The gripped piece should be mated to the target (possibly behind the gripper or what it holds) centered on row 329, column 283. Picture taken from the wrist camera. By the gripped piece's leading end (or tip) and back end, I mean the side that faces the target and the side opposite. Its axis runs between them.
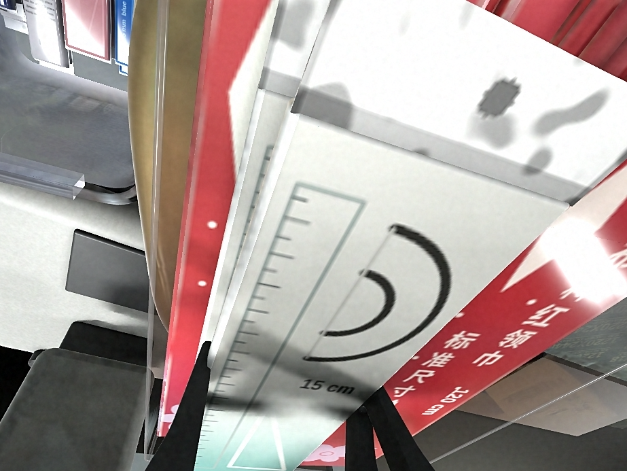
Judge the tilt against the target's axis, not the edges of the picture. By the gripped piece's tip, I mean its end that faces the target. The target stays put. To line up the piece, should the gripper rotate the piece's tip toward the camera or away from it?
Rotate the tip 2° toward the camera.

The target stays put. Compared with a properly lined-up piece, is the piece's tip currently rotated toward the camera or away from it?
The tip is rotated 2° away from the camera.

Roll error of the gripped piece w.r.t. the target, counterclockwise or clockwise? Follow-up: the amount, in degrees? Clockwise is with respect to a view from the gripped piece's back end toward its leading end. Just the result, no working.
2° clockwise

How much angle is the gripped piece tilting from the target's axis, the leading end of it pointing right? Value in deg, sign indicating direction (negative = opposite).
-1

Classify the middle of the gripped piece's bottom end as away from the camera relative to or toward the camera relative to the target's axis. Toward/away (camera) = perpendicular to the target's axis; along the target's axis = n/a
away

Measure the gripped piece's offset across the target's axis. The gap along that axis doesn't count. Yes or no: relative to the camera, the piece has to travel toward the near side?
Yes
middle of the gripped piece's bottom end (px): (285, 375)
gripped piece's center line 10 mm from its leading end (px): (287, 400)
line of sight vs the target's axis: 56°
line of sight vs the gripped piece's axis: 61°
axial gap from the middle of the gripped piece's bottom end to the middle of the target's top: 15.5 mm
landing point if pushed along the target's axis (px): (284, 340)
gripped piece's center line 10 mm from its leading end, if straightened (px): (286, 400)
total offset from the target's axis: 8.2 mm
